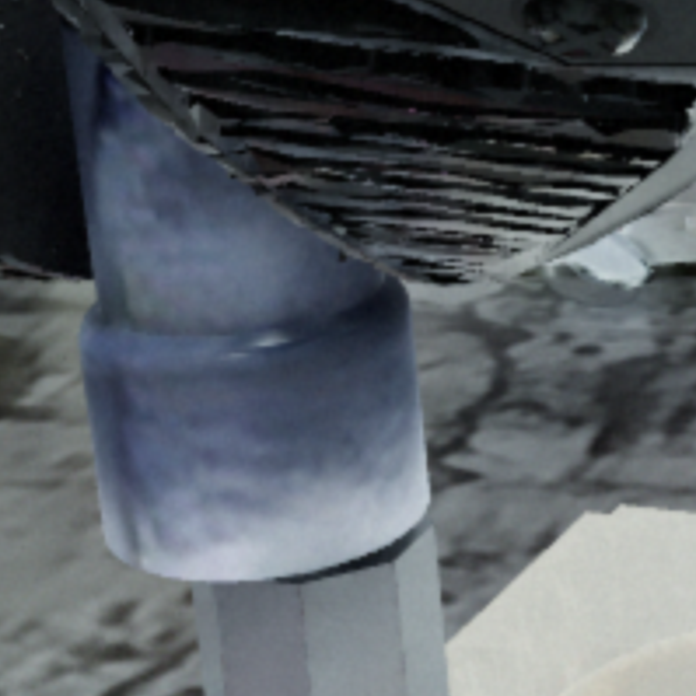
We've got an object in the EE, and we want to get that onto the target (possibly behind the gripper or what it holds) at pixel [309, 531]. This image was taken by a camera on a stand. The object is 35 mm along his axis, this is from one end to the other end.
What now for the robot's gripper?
Move the object 2.5 mm to the right and 2.0 mm further from the camera. Then slide it straight on.
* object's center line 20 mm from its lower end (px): (233, 213)
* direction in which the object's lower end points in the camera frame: [0.08, 0.96, 0.26]
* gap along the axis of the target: 2.6 mm
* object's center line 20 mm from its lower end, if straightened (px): (233, 212)
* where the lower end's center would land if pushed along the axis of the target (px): (272, 548)
